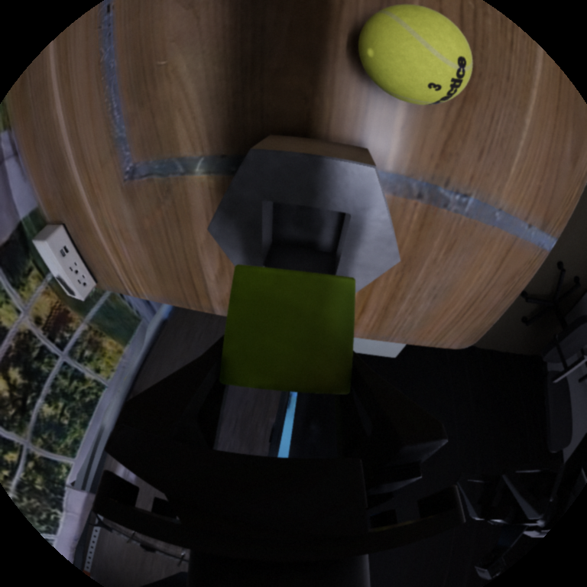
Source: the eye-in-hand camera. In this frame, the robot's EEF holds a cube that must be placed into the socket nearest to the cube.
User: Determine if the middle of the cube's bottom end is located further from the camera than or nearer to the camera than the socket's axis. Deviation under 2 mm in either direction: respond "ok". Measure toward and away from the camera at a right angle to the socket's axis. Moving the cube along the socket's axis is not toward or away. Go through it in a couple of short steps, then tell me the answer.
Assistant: Leading end at (291, 287), socket at (302, 242)
Gap along the axis ≈ 45.2 mm
Pushed straight in, it lands at (302, 241)
Its miss has a component of 1.2 px nearer to the camera
Scale that way ≈ 1.15 px/mm
Offset = 1.2 / 1.15 = 1.0 mm
Answer: ok
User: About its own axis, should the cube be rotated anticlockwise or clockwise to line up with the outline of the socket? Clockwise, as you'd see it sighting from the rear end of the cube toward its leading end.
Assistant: Anticlockwise
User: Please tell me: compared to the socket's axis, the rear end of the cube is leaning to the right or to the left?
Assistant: Right
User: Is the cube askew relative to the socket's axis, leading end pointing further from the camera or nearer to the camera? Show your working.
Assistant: If it were straight, the cube would be seen about 47° from end-on
It's seen about 73° from end-on
Its rear end leans 73 - 47 = 26° further from the camera, so its leading end points nearer to the camera
Answer: Nearer
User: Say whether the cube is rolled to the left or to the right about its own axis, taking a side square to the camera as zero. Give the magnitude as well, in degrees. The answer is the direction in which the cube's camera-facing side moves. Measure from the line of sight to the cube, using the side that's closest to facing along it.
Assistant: Right, 3°
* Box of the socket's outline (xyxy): [262, 200, 351, 278]
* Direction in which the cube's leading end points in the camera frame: [0.09, -0.96, 0.26]
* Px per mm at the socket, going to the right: 1.4
